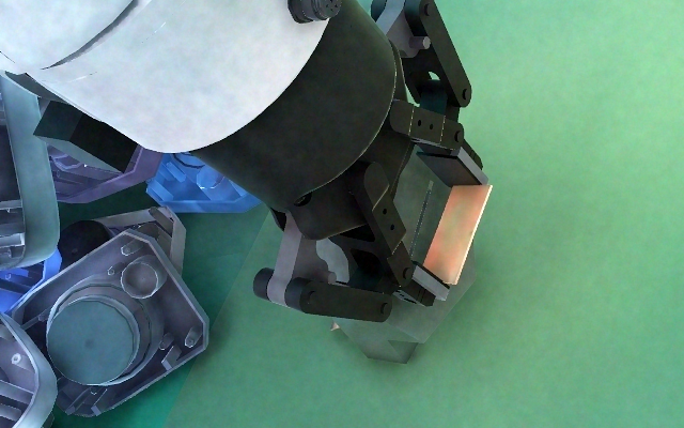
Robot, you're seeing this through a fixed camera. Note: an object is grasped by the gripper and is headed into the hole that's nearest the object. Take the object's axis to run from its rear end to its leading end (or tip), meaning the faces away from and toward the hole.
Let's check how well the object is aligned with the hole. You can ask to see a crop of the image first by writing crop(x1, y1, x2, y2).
crop(360, 150, 570, 360)
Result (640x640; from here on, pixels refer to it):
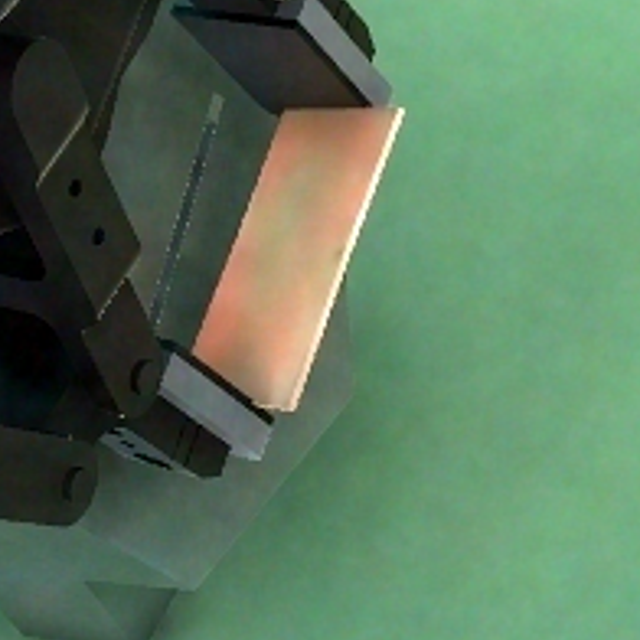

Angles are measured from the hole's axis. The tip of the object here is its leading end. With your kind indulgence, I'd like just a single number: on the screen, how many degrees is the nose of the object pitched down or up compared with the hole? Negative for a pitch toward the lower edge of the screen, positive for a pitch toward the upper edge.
+3°

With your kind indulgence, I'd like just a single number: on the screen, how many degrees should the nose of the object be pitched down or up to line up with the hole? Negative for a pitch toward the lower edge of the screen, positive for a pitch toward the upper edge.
-3°

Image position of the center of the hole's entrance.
x=170, y=262

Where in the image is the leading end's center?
x=232, y=248

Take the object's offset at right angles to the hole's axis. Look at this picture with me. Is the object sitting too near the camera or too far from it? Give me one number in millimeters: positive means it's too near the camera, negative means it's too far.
-3.8 mm

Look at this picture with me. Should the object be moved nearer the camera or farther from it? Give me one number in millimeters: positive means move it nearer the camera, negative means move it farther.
+3.8 mm

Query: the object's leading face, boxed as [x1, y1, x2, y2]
[175, 109, 288, 392]

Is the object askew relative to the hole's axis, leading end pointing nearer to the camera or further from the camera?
further

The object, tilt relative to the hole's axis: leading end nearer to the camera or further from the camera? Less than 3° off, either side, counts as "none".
further

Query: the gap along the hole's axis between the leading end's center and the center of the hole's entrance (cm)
1.01

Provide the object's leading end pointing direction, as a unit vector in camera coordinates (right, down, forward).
[-0.58, 0.00, 0.82]

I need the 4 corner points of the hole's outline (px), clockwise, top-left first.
x=207, y=116, x=216, y=123, x=131, y=414, x=121, y=408

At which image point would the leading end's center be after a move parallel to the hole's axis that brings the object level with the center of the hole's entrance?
x=185, y=250

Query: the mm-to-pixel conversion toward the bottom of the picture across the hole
6.1

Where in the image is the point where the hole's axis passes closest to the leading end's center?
x=217, y=259

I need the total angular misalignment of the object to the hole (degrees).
8

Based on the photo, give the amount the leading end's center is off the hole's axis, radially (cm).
0.42
